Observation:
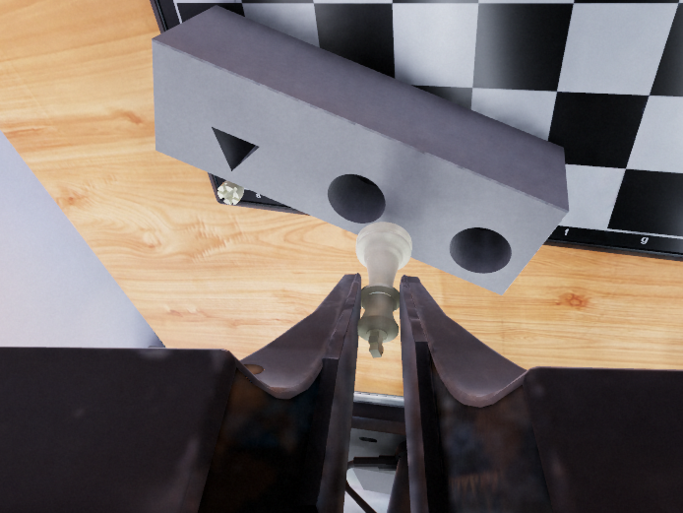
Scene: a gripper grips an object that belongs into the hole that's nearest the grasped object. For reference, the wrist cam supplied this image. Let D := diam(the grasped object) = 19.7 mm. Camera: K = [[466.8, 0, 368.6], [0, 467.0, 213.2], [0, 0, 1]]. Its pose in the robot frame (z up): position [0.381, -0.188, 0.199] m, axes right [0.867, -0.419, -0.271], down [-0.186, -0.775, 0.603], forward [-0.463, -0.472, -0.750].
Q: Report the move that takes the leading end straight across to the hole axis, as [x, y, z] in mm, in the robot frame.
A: [-12.8, 9.6, 0.0]
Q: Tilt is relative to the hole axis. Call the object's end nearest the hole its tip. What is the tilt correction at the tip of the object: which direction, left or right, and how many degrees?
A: Right, 11°
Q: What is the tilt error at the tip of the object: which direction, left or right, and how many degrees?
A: Left, 11°
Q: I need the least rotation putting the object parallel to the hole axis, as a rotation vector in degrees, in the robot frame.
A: [-5, -10, 0]
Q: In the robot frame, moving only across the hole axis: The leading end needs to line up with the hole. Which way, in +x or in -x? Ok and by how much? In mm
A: -x, 12.8 mm
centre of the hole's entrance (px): (356, 199)
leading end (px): (384, 242)
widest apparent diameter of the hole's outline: 60 px
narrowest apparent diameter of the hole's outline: 46 px
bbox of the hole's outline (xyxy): [327, 174, 385, 223]
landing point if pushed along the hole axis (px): (395, 212)
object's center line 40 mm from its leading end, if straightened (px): (350, 331)
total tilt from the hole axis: 11°
